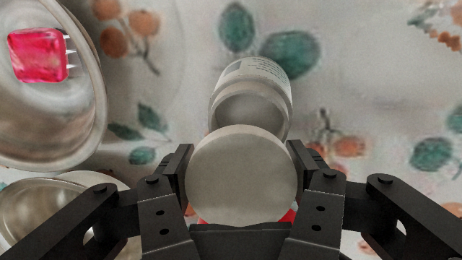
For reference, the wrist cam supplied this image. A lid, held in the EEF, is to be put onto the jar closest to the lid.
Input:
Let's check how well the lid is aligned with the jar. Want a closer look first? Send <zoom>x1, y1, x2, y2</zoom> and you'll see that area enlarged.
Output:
<zoom>140, 40, 350, 250</zoom>
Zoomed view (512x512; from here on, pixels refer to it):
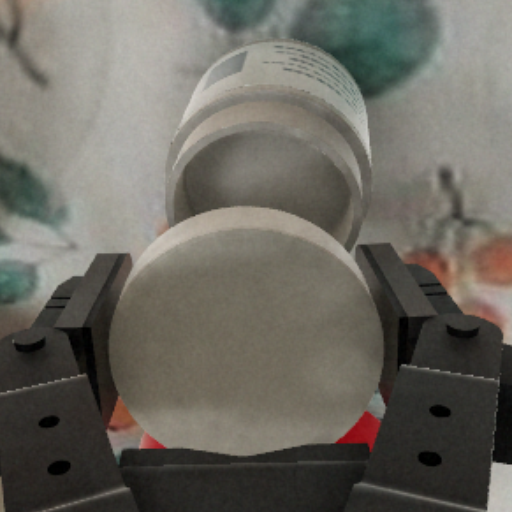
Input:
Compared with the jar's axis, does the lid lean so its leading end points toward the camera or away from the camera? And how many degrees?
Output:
Away, 13°
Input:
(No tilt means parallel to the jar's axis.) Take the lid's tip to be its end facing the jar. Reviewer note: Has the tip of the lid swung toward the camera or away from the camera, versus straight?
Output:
The tip has swung 13° away from the camera.
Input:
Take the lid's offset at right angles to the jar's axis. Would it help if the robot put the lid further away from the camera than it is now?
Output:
No
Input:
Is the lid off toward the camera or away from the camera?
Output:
away from the camera
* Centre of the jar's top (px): (262, 213)
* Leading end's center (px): (245, 326)
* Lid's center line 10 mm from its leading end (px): (245, 352)
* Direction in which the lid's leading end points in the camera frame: [0.03, -0.33, 0.94]
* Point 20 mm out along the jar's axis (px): (253, 266)
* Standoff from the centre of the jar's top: 22 mm
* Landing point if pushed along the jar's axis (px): (255, 264)
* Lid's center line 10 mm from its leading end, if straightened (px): (239, 361)
